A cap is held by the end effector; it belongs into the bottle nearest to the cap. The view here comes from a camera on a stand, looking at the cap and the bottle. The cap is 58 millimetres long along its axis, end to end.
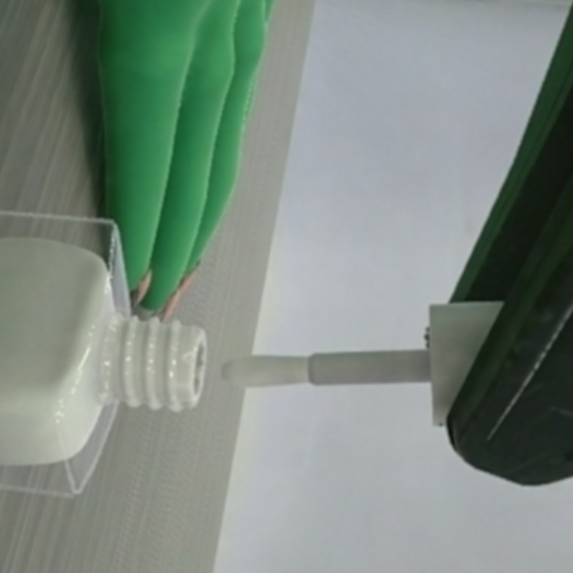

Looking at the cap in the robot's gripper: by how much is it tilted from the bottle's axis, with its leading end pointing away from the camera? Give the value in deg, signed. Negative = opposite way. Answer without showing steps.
2

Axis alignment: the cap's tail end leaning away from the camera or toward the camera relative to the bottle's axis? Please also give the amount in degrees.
2 deg toward

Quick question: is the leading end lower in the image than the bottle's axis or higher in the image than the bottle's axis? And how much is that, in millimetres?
0.2 mm lower

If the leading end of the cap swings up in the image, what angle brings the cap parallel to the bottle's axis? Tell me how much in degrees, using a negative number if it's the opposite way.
8

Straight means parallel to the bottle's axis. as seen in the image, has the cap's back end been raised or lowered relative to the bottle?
it's been raised.

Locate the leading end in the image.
(222, 372)

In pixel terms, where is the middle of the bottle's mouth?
(199, 368)

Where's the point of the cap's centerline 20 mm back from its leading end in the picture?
(375, 367)

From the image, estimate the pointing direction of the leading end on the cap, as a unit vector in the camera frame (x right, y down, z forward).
[-1.00, 0.04, 0.07]

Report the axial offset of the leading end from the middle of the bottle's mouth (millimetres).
2.9

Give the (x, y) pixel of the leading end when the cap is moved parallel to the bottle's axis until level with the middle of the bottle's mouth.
(199, 370)

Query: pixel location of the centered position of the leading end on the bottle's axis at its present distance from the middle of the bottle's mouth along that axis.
(222, 370)
